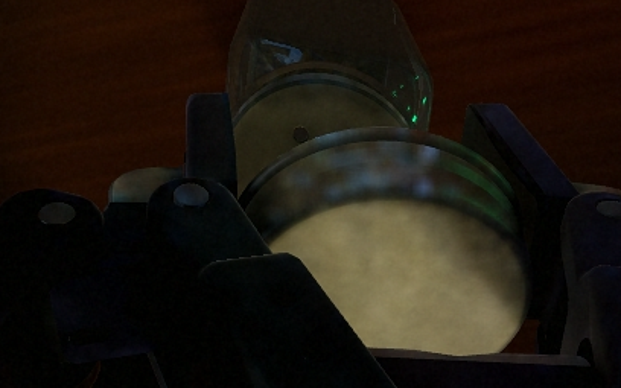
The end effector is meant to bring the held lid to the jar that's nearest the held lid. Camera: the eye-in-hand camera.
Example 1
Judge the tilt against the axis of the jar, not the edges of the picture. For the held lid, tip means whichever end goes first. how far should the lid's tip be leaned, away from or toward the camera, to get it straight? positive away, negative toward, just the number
+24°
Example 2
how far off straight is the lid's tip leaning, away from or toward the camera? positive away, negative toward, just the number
-24°
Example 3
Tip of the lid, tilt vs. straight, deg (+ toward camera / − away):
24°
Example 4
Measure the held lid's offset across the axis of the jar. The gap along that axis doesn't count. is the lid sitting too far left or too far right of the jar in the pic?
too far right
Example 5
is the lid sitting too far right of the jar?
yes
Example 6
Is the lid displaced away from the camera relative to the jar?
No
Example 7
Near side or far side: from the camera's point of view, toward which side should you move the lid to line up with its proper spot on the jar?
Far side
